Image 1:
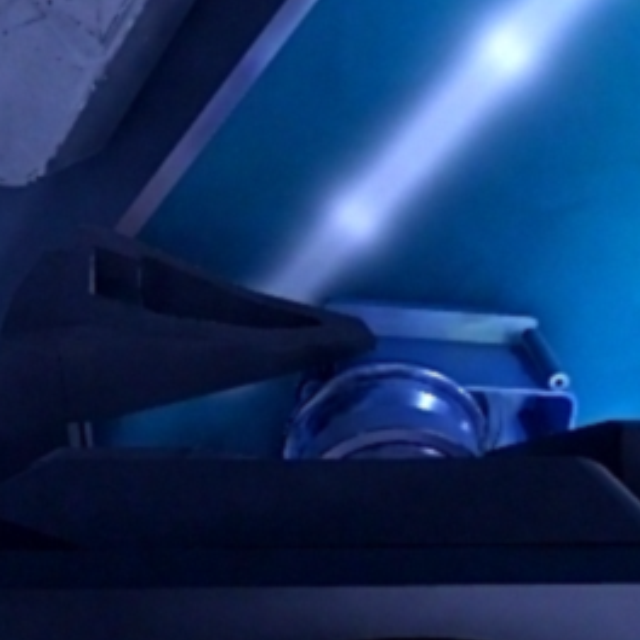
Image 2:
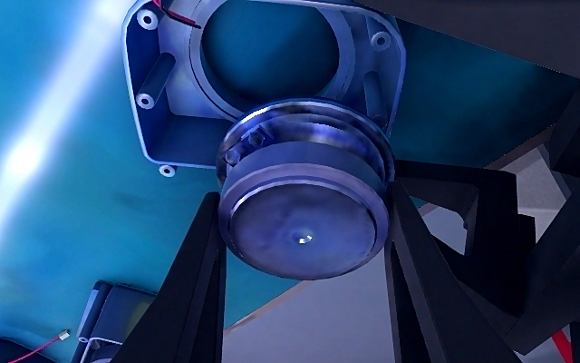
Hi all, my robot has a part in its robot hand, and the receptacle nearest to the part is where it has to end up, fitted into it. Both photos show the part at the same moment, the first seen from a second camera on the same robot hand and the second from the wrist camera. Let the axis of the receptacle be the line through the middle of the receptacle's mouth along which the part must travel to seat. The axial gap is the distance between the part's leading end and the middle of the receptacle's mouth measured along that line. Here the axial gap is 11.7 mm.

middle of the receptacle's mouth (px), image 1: (428, 472)
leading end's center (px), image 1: (386, 447)
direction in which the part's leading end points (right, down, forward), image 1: [-0.07, -0.44, 0.89]
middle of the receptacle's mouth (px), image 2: (262, 97)
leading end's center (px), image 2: (305, 170)
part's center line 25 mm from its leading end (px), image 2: (301, 233)
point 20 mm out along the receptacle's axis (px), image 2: (254, 139)
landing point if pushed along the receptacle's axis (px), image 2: (306, 146)
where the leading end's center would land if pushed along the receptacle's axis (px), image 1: (383, 422)
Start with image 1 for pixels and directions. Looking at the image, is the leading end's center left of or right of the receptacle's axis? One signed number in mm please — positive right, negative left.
-10.3
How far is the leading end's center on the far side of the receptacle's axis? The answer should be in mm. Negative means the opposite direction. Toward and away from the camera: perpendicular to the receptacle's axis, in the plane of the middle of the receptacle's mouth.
-19.5
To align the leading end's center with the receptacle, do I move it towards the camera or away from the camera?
away
